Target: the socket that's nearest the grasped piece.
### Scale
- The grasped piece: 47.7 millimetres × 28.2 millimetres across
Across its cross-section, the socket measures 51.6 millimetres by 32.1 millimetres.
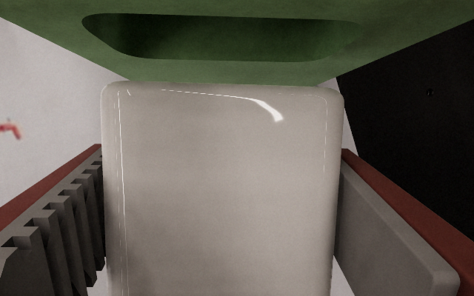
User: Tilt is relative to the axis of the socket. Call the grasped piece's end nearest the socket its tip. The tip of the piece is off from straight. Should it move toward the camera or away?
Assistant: away

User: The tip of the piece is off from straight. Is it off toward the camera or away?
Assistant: toward
